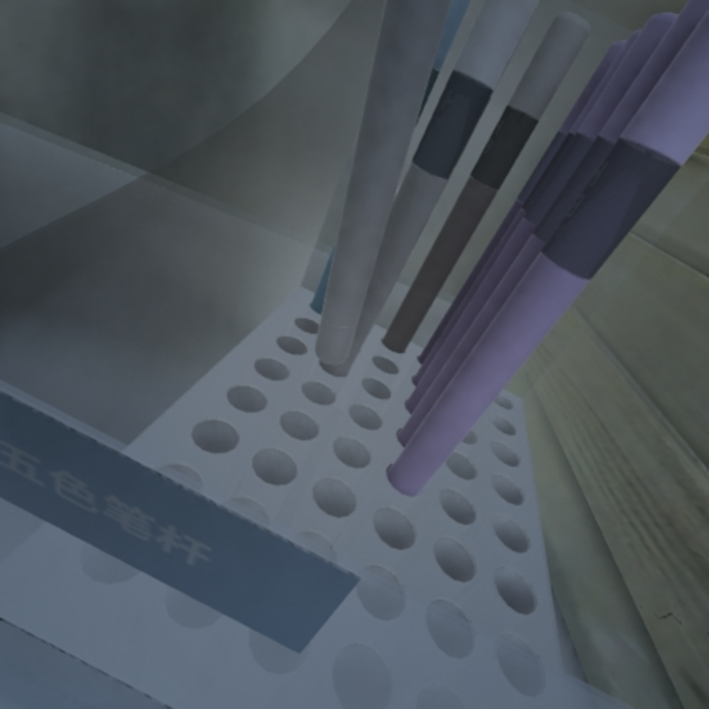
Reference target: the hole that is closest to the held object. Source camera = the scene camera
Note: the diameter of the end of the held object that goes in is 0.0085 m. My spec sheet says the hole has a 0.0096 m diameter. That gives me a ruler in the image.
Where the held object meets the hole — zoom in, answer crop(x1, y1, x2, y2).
crop(240, 210, 450, 420)
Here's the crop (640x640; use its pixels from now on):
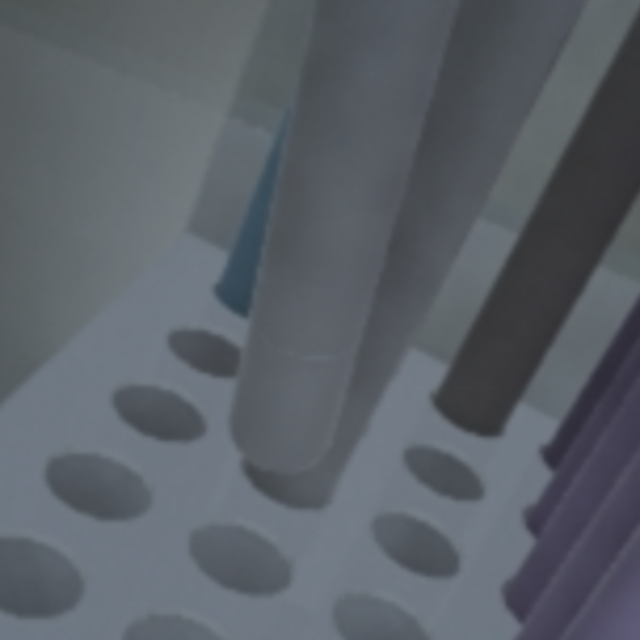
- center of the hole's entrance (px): (242, 554)
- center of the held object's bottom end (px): (277, 439)
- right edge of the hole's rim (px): (294, 578)
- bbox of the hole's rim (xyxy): [188, 515, 295, 596]
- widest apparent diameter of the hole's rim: 113 px
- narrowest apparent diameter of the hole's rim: 71 px
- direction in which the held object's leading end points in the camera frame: [-0.21, 0.68, 0.71]
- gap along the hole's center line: 11 mm
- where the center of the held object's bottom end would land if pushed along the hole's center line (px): (234, 535)
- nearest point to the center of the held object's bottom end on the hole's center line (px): (286, 459)

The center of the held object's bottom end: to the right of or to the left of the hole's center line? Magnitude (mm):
1 mm left

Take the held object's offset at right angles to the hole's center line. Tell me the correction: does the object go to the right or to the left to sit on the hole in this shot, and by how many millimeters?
To the right, 1 millimeter

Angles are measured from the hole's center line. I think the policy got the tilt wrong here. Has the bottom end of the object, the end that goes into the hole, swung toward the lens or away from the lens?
away

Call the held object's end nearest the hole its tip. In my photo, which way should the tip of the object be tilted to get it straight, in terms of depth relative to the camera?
Toward the camera

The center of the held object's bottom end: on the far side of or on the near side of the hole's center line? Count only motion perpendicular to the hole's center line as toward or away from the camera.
far side

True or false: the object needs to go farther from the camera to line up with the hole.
False

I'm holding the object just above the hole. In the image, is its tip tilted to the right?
Yes
